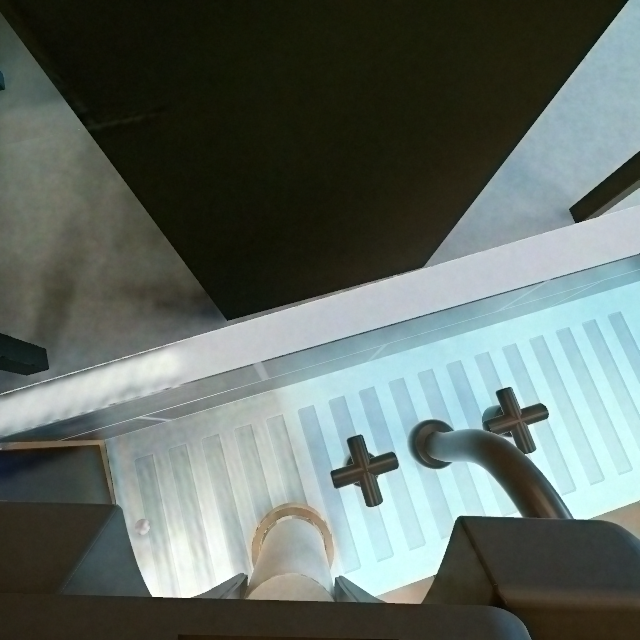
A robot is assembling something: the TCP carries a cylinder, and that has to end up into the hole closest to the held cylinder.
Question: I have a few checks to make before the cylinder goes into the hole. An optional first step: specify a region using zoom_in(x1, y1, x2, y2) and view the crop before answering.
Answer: zoom_in(190, 470, 350, 630)
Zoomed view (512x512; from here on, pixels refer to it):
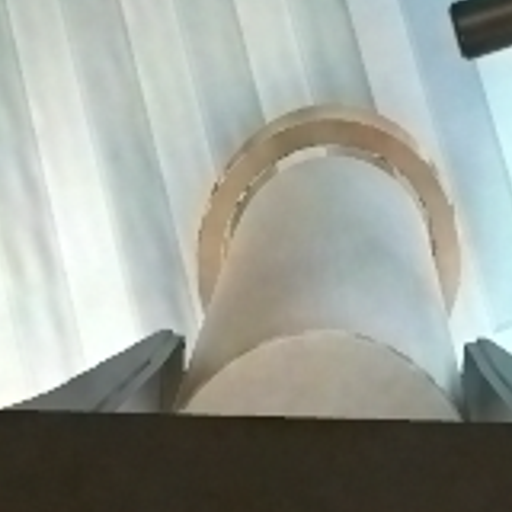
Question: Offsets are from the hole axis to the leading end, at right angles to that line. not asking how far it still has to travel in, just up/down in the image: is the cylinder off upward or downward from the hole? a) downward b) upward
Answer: b
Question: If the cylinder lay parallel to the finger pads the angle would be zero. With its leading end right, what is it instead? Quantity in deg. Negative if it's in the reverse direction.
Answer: 0
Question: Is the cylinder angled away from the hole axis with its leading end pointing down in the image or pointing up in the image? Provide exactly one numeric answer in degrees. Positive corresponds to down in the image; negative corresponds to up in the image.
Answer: 1
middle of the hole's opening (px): (329, 260)
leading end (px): (330, 264)
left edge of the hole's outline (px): (221, 262)
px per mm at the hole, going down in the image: 7.2
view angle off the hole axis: 13°
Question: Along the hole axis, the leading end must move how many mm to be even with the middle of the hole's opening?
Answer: Can't tell exactly from nearly end-on: probably 0 to 25 mm. A side view would help.
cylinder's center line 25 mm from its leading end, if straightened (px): (330, 315)
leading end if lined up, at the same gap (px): (329, 279)
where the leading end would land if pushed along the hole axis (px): (330, 245)
